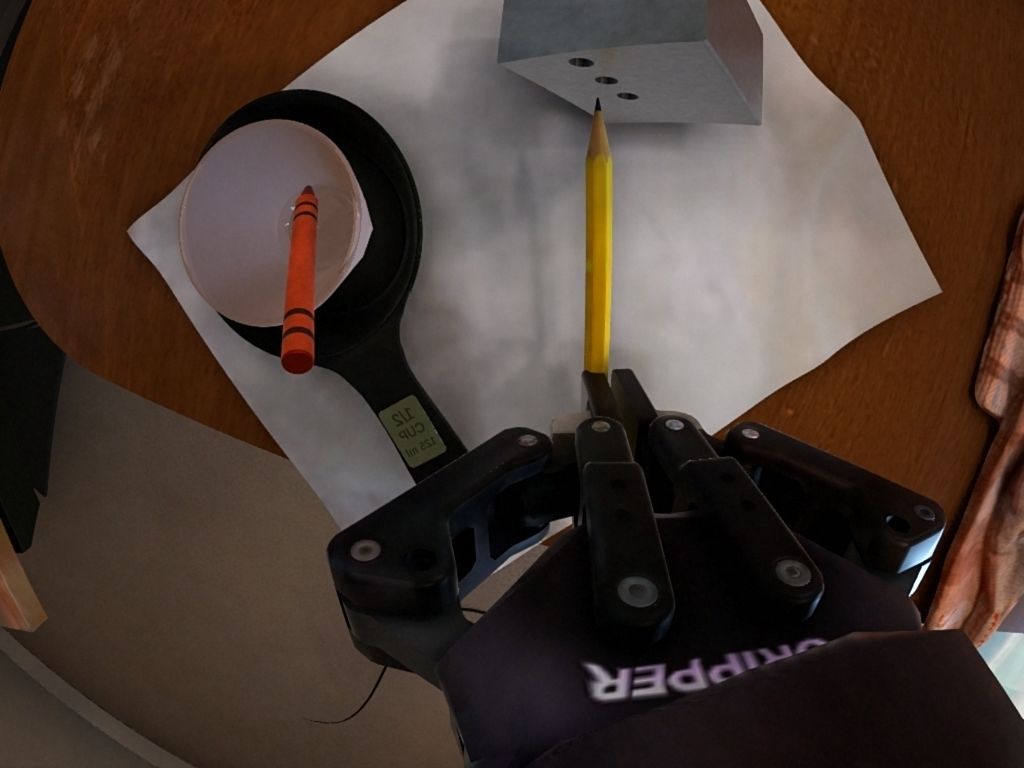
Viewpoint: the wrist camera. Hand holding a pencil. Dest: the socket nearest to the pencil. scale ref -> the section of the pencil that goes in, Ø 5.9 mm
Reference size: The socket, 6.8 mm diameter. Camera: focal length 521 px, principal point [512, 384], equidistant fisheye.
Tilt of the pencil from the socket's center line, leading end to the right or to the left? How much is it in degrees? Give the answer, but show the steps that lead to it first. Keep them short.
Leading end at [597, 97]
50 mm back along its center line: [598, 263]
If it were straight, that would be at [582, 263]
The difference has a component of 16.0 px to the right
At about 3.41 px/mm, that's 16.0 / 3.41 = 4.7 mm
Its back end leans asin(4.7 / 50) = 5° that way, so its leading end points to the left
Answer: Left, 5°
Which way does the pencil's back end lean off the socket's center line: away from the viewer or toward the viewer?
Away
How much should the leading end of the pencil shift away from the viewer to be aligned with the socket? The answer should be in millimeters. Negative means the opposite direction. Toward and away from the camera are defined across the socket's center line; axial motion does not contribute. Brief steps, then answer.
Leading end at [597, 97], socket at [606, 80]
Gap along the axis ≈ 4.6 mm
Pushed straight in, it lands at [598, 83]
Its miss has a component of 3.2 px away from the viewer
Scale that way ≈ 1.11 px/mm
Offset = 3.2 / 1.11 = 2.9 mm
Answer: -2.9
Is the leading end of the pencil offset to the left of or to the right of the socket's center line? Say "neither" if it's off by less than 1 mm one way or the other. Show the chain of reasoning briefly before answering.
Leading end at [597, 97], socket at [606, 80]
Gap along the axis ≈ 4.6 mm
Pushed straight in, it lands at [598, 83]
Its miss has a component of 7.4 px to the left
Scale that way ≈ 3.47 px/mm
Offset = 7.4 / 3.47 = 2.1 mm
Answer: Left
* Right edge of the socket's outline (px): [618, 81]
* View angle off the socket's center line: 70°
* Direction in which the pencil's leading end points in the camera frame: [-0.02, -0.94, -0.35]
